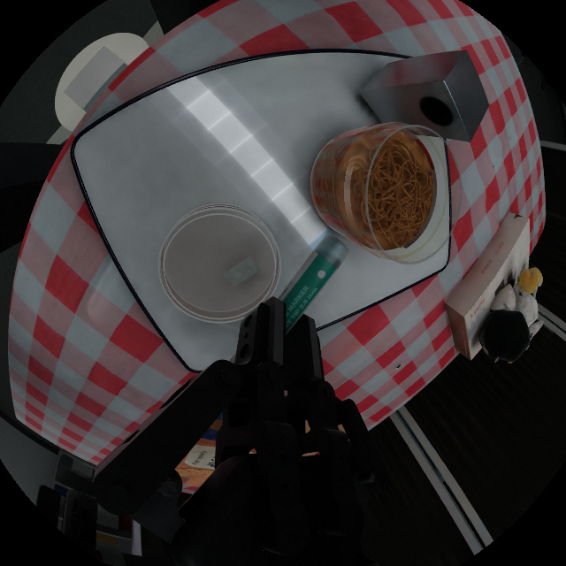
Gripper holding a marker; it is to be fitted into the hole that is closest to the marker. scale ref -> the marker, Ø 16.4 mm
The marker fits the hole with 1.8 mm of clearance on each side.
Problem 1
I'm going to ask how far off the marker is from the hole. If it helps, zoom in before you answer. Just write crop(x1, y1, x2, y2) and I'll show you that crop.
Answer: crop(190, 20, 490, 320)
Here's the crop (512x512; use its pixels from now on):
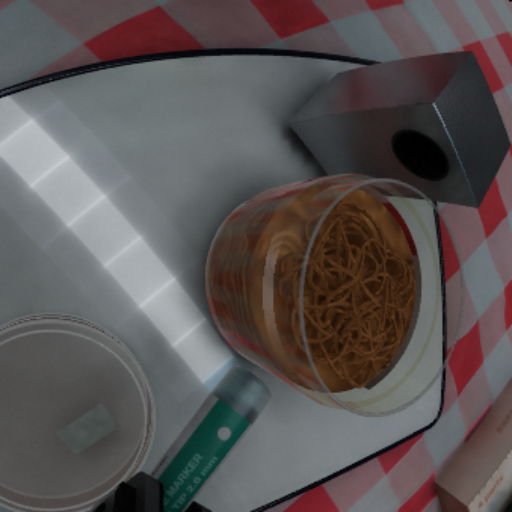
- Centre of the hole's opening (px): (420,155)
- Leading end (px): (254,378)
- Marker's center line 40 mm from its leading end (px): (176,480)
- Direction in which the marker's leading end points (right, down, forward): [0.60, -0.79, -0.15]
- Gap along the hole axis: 100.5 mm
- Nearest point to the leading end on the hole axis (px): (256,376)
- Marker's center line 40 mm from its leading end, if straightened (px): (175,477)
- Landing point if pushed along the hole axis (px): (410,168)
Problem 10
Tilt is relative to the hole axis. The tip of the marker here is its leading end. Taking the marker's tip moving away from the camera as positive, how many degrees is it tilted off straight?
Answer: 4°
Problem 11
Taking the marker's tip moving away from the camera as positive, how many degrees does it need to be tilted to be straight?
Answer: -4°
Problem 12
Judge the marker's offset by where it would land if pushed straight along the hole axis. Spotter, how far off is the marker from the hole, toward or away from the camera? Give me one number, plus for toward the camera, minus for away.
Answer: -9.8 mm
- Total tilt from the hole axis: 4°
